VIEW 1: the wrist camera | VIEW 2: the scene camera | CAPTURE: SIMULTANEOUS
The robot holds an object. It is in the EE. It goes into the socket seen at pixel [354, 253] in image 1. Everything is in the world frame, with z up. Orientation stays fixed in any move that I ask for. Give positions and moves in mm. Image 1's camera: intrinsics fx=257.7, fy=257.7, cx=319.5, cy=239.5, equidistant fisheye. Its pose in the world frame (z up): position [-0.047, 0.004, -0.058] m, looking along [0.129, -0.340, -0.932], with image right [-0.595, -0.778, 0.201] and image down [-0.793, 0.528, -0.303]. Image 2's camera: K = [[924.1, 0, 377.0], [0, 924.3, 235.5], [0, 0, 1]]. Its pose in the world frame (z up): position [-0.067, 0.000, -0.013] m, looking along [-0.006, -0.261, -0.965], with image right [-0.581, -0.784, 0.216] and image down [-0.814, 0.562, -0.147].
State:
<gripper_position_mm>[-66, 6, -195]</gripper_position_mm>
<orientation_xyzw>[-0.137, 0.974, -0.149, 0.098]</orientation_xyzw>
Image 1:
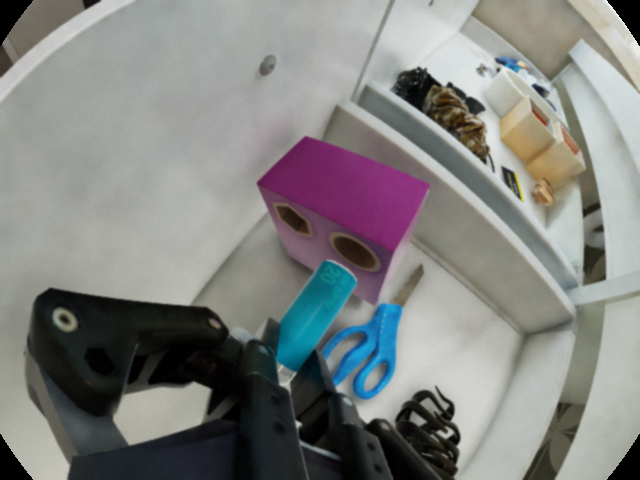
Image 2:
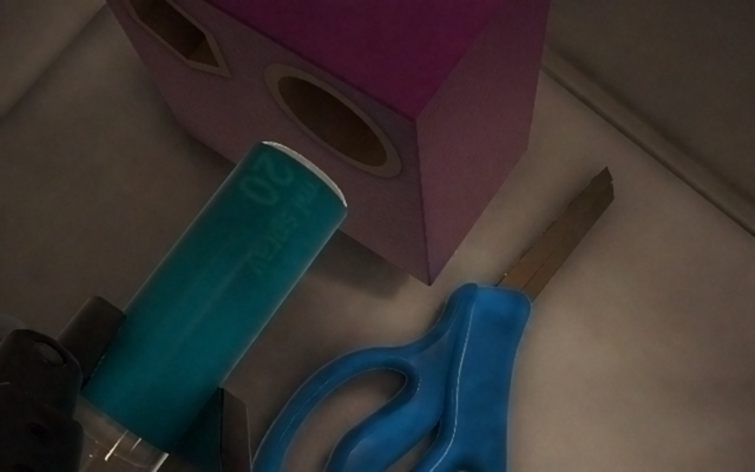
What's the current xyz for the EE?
[-66, 6, -195]
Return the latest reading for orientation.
[-0.137, 0.974, -0.149, 0.098]
